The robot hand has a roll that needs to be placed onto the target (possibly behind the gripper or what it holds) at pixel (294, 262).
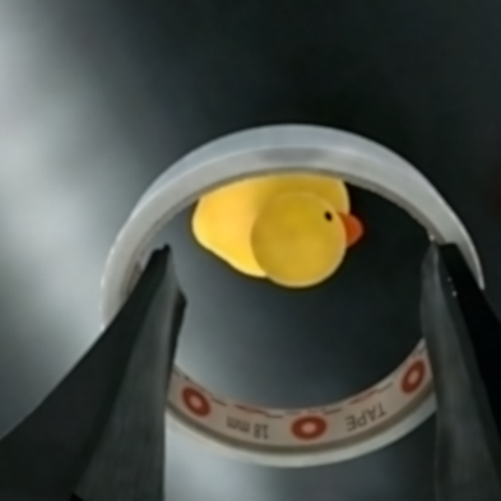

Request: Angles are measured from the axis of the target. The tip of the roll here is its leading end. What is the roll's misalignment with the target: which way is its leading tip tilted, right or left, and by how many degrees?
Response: Left, 4.2 degrees
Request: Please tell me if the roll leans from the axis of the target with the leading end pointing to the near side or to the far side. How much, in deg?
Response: 5.2° to the far side
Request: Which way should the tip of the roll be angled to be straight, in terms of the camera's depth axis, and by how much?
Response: Toward the camera, 5.2°
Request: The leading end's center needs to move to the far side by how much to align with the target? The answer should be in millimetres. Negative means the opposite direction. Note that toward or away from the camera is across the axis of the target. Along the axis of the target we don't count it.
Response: 0.6
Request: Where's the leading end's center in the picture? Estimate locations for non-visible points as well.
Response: [291, 295]
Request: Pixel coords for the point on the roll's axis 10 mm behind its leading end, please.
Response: [292, 315]
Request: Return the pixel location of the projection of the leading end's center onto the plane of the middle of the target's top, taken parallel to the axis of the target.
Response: [294, 260]
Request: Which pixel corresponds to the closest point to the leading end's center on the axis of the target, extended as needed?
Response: [291, 297]
